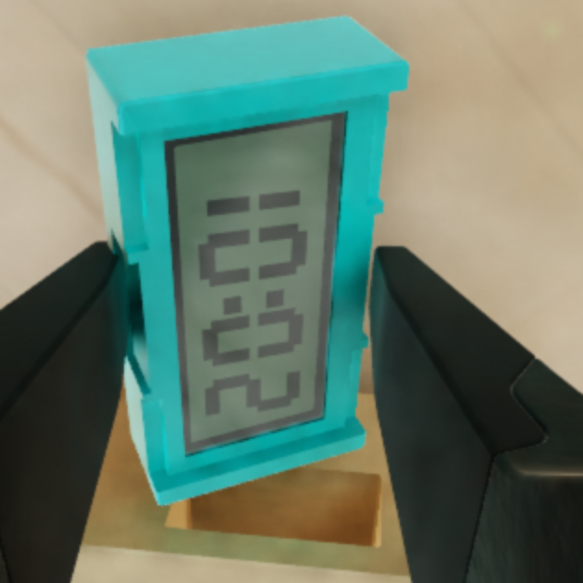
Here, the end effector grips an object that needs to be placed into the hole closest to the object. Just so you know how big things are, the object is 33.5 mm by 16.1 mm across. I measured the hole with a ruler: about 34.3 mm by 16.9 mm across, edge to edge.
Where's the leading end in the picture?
(246, 441)
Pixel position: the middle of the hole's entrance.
(277, 499)
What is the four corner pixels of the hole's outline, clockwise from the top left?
(185, 457), (382, 474), (380, 547), (164, 526)
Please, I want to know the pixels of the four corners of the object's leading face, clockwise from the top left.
(129, 434), (323, 383), (365, 448), (158, 508)
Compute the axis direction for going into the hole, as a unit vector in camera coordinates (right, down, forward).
[-0.02, 0.83, 0.56]
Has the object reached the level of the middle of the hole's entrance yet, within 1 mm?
No
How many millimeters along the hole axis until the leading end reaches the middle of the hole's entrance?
12.8 mm
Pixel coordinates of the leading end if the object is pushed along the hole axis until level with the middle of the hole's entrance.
(246, 500)
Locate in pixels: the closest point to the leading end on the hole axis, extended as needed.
(278, 440)
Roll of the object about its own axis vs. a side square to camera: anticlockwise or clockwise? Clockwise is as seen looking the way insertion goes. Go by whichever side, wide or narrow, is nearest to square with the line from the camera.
Anticlockwise
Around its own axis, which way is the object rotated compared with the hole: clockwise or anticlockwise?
Anticlockwise
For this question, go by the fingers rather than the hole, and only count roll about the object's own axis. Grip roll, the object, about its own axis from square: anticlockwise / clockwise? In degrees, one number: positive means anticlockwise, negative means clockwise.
22
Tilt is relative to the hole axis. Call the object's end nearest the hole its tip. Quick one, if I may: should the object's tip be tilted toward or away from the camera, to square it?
Toward
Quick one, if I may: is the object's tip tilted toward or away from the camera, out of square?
Away
